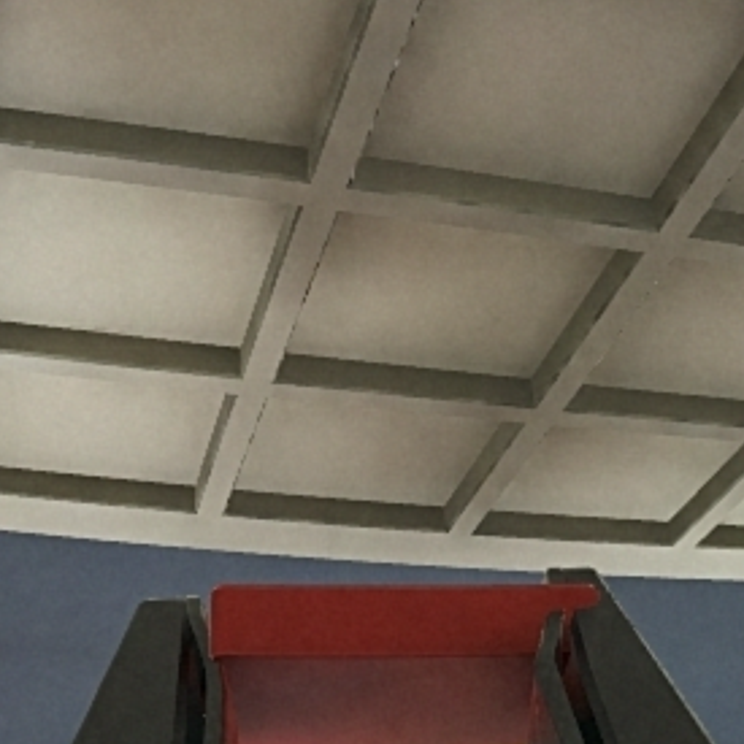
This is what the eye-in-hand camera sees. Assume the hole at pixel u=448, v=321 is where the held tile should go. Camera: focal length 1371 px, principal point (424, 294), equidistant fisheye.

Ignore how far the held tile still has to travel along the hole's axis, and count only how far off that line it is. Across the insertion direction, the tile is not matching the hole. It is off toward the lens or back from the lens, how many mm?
Toward the lens, 9.3 mm.
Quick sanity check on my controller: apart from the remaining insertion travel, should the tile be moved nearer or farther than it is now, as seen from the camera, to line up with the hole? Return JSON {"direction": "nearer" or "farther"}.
{"direction": "farther"}
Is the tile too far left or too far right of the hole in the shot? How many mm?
Left, 6.7 mm
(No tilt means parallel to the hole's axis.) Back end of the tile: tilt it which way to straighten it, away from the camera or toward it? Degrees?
Toward the camera, 2°
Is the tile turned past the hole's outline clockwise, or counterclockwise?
counterclockwise
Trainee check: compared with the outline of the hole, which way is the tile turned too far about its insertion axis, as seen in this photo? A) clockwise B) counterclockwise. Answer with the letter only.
B
